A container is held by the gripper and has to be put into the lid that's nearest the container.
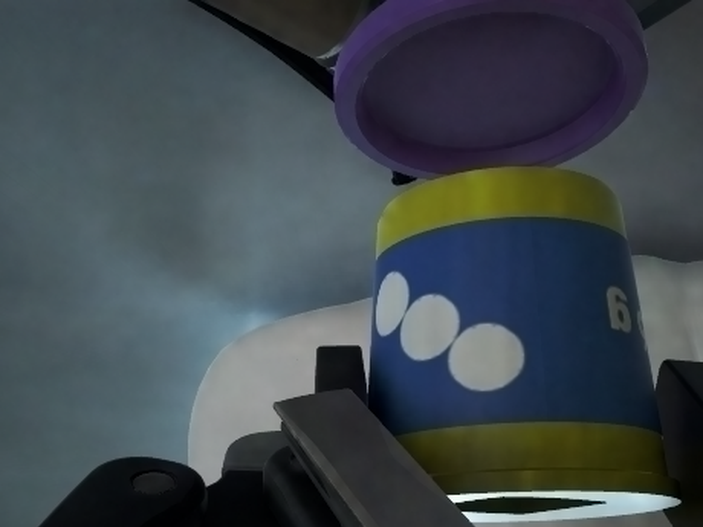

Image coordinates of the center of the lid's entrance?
(487, 102)
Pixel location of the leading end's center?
(496, 213)
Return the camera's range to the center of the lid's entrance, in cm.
18.3 cm
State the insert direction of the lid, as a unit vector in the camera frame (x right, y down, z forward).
[0.00, -0.93, 0.38]
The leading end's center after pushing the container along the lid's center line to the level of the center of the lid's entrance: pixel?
(488, 104)
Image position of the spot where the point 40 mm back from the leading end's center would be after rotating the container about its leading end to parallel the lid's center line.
(514, 452)
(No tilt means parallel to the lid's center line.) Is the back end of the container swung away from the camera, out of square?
Yes
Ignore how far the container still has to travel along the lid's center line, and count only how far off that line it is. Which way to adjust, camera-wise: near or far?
Near.
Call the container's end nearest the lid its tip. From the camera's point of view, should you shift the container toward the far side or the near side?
The near side
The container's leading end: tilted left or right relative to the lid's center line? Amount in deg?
Right, 1 degree
